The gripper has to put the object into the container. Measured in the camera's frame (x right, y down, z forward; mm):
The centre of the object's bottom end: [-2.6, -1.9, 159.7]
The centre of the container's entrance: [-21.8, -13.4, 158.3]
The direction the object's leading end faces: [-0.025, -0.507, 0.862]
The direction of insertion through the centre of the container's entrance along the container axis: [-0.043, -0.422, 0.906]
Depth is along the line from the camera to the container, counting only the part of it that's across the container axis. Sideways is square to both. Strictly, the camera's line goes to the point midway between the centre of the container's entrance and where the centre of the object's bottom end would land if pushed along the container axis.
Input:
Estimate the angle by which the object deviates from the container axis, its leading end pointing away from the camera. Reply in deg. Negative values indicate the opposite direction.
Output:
-6
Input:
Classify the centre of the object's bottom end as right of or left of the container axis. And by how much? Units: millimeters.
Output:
right, 20.0 mm
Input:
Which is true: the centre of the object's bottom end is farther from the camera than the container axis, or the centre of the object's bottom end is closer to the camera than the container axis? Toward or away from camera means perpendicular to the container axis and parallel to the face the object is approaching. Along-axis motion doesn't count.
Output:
farther
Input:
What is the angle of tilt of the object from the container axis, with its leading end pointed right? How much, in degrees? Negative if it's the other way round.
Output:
1
